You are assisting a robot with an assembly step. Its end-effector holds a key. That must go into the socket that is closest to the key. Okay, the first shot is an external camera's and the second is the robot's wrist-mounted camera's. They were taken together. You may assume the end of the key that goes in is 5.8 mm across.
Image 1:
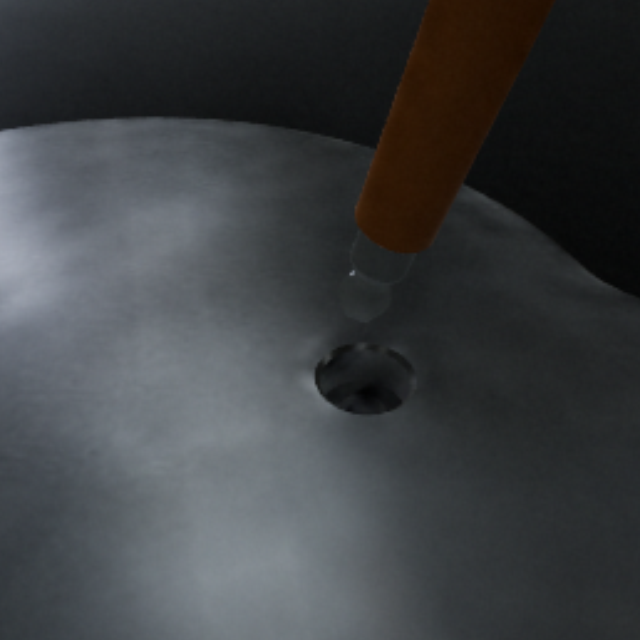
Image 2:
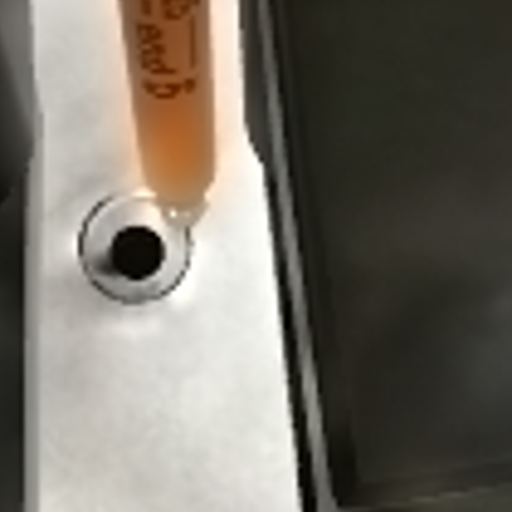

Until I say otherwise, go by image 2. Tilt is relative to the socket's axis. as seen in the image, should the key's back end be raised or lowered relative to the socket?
it should be lowered.

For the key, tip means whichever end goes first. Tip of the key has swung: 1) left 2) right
2

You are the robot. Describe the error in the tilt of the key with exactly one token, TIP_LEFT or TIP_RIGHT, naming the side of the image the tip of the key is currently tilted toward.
TIP_RIGHT

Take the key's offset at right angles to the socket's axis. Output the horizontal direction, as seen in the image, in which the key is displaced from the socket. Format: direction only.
right

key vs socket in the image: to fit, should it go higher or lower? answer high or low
low

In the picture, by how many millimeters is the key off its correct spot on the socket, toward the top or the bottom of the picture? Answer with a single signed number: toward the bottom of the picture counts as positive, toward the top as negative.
-2.1 mm
